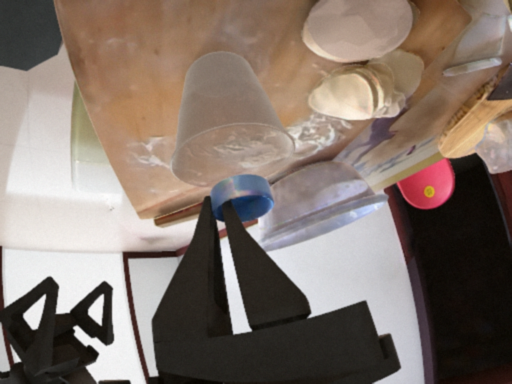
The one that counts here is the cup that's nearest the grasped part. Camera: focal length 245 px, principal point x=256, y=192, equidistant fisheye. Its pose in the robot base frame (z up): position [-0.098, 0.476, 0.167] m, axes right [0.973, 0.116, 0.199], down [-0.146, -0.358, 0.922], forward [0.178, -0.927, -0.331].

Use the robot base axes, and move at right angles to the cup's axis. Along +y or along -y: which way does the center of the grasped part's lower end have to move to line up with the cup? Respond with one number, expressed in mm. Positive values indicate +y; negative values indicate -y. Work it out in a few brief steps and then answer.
Move right ≈ -0.4 mm, along [0.99, 0.12, 0.00]
Move farther from the camera ≈ 0.1 mm, along [0.12, -0.99, 0.00]
y: -0.4 × 0.12 + 0.1 × -0.99 = -0.1 mm
=> -0.1
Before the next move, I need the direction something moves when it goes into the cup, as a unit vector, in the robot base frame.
[0.00, 0.00, -1.00]
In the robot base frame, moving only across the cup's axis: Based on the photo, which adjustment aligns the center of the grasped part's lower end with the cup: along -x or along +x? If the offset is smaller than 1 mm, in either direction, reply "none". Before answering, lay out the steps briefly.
Move right ≈ -0.4 mm, along [0.99, 0.12, 0.00]
Move farther from the camera ≈ 0.1 mm, along [0.12, -0.99, 0.00]
x: -0.4 × 0.99 + 0.1 × 0.12 = -0.4 mm
=> none
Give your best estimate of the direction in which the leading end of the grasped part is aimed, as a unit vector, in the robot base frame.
[0.01, -0.16, -0.99]
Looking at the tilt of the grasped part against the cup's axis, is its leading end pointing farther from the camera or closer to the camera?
Farther
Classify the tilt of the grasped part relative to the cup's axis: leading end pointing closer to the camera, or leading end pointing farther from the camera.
Farther
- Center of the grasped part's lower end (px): x=239, y=190
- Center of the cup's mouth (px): x=233, y=162
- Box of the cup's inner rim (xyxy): [171, 124, 293, 187]
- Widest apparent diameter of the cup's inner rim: 124 px
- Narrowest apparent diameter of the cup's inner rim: 59 px
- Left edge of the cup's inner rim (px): x=174, y=174
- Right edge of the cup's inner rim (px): x=293, y=151
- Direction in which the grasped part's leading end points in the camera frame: [-0.20, -0.86, 0.47]
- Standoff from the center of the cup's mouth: 17.9 mm
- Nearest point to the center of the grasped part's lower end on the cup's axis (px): x=239, y=190
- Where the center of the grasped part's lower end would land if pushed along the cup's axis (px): x=234, y=162
